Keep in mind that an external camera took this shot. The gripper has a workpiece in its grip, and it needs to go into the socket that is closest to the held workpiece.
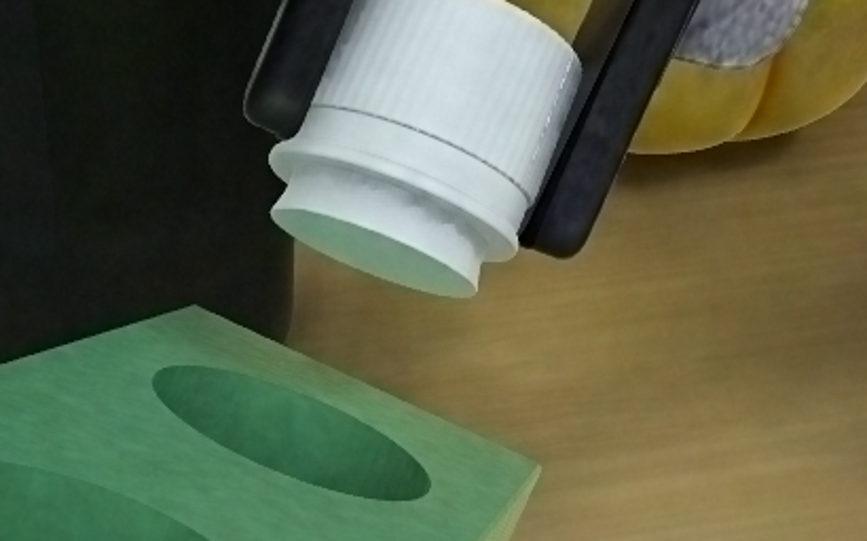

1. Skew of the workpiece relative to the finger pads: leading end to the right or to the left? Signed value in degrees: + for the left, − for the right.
1
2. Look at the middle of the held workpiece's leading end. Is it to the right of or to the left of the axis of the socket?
right
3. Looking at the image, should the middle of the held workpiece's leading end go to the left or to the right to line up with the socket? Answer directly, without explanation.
left
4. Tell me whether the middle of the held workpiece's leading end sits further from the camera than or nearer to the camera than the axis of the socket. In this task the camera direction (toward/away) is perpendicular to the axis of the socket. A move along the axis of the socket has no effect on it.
further
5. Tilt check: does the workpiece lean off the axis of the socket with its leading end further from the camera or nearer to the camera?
nearer
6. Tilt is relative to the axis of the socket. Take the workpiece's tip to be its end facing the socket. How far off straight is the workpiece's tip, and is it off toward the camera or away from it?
20°, toward the camera
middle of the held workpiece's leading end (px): [372, 254]
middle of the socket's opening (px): [292, 429]
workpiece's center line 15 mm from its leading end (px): [420, 135]
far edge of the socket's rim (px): [306, 395]
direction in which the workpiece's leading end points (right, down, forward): [-0.38, 0.93, -0.03]
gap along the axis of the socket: 19.9 mm
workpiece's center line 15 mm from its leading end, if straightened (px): [422, 132]
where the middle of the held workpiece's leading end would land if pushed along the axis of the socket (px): [309, 408]
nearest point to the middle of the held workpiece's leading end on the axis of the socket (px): [358, 268]
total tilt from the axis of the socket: 20°
